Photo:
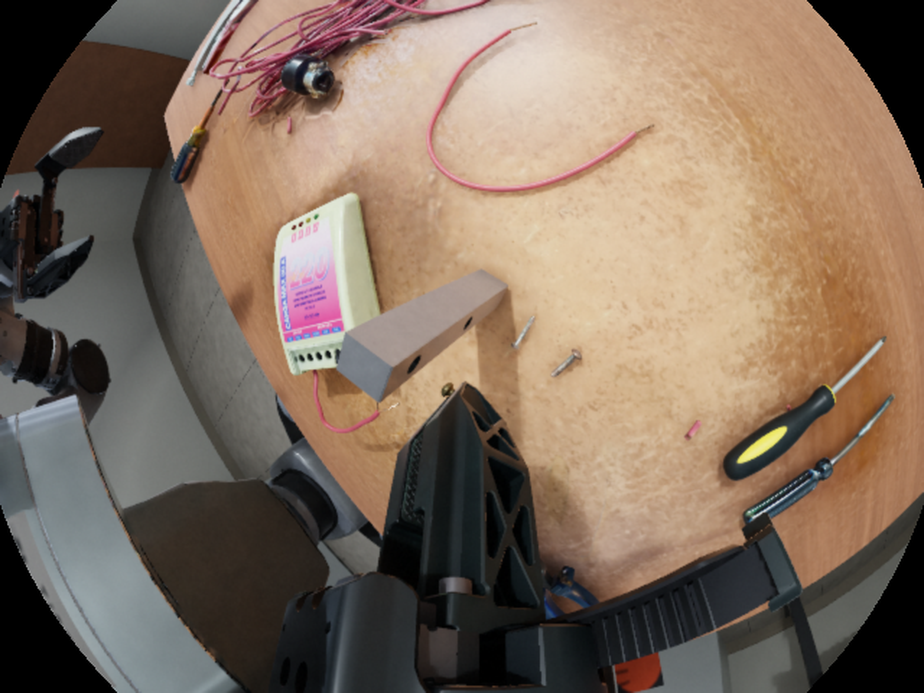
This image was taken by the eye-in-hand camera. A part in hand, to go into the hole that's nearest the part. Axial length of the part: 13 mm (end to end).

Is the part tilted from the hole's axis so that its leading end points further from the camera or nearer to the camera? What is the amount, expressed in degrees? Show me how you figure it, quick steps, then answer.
If it were straight, the part would be seen about 82° from end-on
It's seen about 80° from end-on
Its tail end leans 82 - 80 = 2° nearer to the camera, so its leading end points further from the camera
Answer: Further, 2 degrees

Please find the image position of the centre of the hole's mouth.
[414, 364]

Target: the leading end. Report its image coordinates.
[443, 386]

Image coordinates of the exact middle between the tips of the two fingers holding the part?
[457, 396]

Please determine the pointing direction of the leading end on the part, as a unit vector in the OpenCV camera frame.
[-0.80, -0.56, 0.20]

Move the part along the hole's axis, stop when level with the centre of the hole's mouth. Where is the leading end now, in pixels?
[416, 368]

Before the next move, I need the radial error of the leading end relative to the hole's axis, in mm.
5.9 mm
